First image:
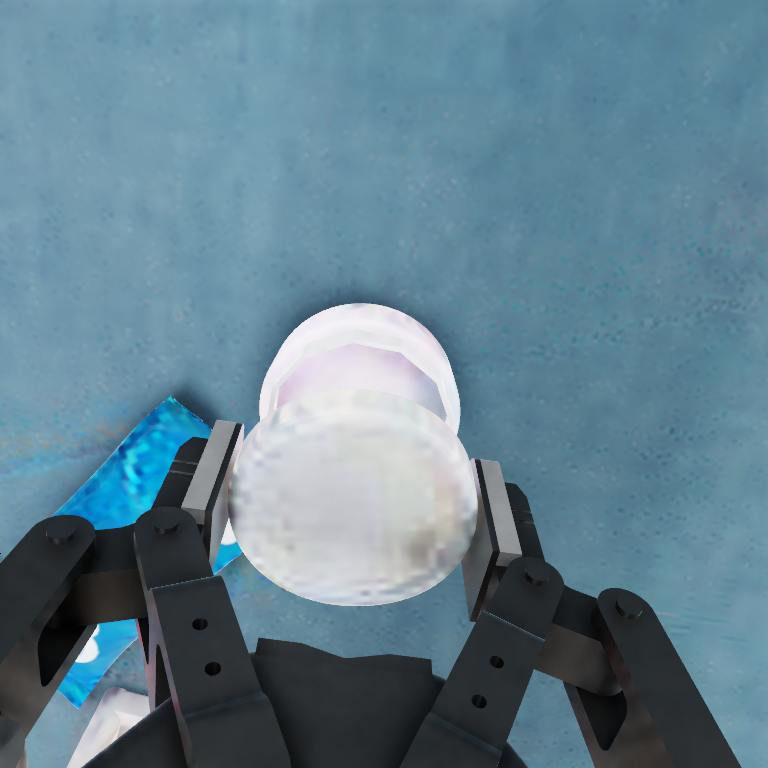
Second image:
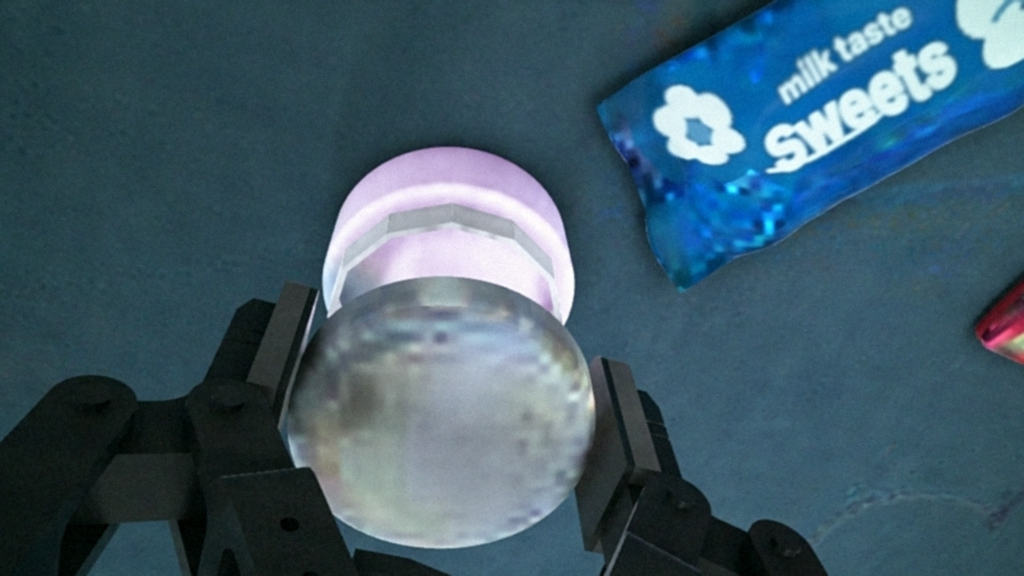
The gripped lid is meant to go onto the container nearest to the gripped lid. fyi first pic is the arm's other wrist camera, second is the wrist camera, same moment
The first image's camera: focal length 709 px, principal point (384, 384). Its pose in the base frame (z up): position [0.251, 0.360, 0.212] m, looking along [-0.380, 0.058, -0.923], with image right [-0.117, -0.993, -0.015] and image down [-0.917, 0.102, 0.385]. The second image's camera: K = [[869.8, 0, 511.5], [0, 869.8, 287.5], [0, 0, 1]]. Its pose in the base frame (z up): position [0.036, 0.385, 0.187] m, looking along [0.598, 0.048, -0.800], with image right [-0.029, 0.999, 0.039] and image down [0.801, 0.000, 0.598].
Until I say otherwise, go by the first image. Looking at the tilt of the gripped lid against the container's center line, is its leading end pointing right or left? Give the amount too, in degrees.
left, 1 degree

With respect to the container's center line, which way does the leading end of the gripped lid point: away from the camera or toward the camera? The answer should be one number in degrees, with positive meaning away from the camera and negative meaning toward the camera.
-7

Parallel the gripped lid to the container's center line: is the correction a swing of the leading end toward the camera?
no

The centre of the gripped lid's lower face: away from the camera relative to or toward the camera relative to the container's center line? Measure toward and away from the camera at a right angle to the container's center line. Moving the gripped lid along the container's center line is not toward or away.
away

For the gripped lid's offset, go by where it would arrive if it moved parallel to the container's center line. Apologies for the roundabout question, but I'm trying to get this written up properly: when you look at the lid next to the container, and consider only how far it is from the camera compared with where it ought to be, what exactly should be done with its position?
Move it closer to the camera
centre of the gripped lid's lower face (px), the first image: (354, 492)
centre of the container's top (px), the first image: (359, 427)
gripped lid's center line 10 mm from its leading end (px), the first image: (352, 519)
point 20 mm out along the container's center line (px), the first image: (355, 461)
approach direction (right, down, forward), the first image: [0.01, -0.38, 0.92]
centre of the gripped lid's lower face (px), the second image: (443, 405)
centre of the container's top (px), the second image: (446, 322)
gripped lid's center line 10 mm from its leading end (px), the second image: (443, 437)
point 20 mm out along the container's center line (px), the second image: (444, 381)
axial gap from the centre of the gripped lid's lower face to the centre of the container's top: 30 mm
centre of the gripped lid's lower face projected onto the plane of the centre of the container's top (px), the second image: (446, 312)
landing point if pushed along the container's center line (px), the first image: (360, 437)

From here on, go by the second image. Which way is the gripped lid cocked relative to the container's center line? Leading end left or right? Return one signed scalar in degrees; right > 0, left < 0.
0
